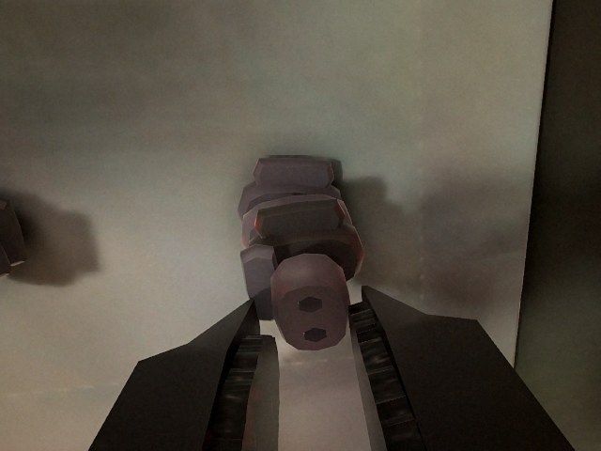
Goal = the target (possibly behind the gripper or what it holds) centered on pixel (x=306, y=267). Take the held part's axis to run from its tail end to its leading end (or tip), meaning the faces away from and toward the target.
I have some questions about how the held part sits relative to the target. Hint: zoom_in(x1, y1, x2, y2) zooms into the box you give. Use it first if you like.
zoom_in(190, 170, 410, 390)
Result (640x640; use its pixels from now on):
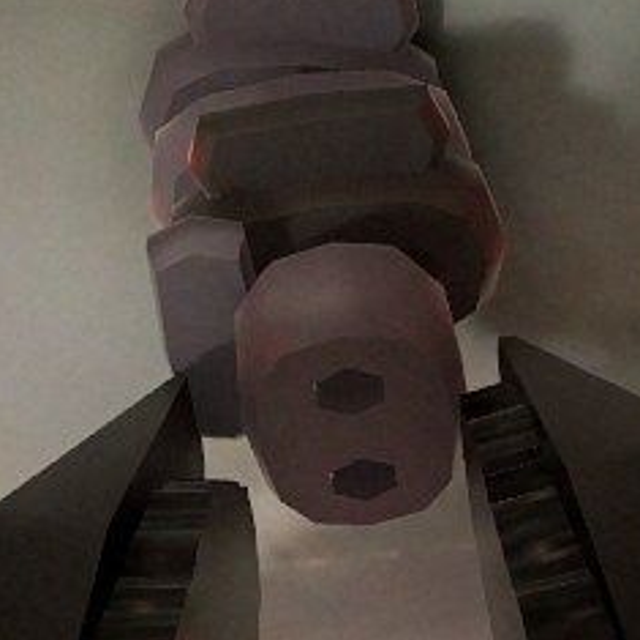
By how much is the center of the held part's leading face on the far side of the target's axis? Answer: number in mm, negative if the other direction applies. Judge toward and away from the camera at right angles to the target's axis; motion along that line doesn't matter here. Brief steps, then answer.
Leading end at [347, 344], target at [338, 283]
Gap along the axis ≈ 2.6 mm
Pushed straight on, it lands at [344, 319]
Its miss has a component of 36.8 px to the far side
Scale that way ≈ 12.52 px/mm
Offset = 36.8 / 12.52 = 2.9 mm
Answer: 2.9
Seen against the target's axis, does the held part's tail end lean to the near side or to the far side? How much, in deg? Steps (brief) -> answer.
If it were straight, the held part would be seen about 38° from end-on
It's seen about 51° from end-on
Its tail end leans 51 - 38 = 13° to the far side, so its leading end points to the near side
Answer: 13° to the far side
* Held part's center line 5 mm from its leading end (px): [354, 407]
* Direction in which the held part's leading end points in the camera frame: [-0.07, -0.70, 0.71]
